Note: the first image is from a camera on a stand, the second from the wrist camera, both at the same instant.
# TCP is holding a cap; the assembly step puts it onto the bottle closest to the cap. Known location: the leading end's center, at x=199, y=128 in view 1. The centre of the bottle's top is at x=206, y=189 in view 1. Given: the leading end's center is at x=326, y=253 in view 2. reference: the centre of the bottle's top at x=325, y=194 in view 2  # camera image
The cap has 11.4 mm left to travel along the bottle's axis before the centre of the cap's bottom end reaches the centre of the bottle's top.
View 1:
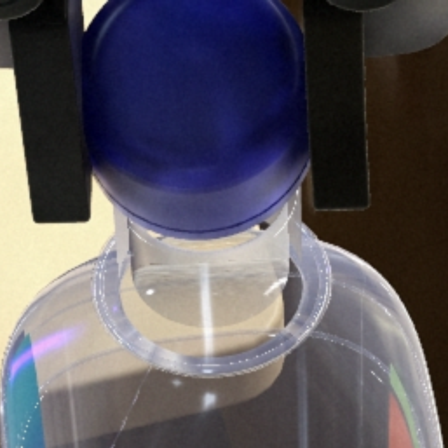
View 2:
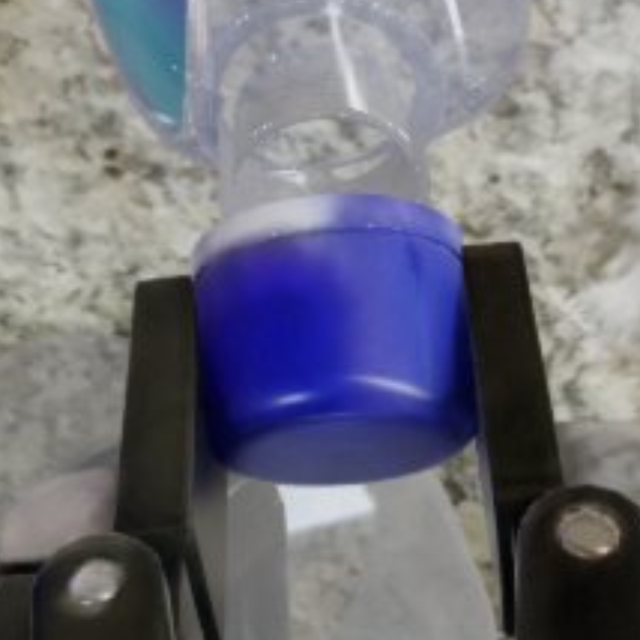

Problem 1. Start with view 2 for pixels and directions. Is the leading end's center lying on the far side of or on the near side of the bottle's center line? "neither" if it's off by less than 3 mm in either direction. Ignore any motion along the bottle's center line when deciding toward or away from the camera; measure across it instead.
neither
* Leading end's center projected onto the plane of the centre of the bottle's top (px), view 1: x=202, y=186
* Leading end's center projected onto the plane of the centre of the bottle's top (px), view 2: x=321, y=191
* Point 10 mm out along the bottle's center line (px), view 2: x=330, y=248
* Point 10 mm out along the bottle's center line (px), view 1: x=203, y=138

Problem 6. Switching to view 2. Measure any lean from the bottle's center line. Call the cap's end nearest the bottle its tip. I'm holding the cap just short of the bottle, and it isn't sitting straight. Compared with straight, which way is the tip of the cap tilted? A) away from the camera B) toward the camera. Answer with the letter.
B
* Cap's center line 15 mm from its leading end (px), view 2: x=336, y=379
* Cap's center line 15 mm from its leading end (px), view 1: x=194, y=92

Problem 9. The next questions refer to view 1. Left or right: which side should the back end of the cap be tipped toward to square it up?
Right

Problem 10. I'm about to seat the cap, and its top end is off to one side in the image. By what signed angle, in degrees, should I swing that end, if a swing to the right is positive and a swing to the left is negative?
2°
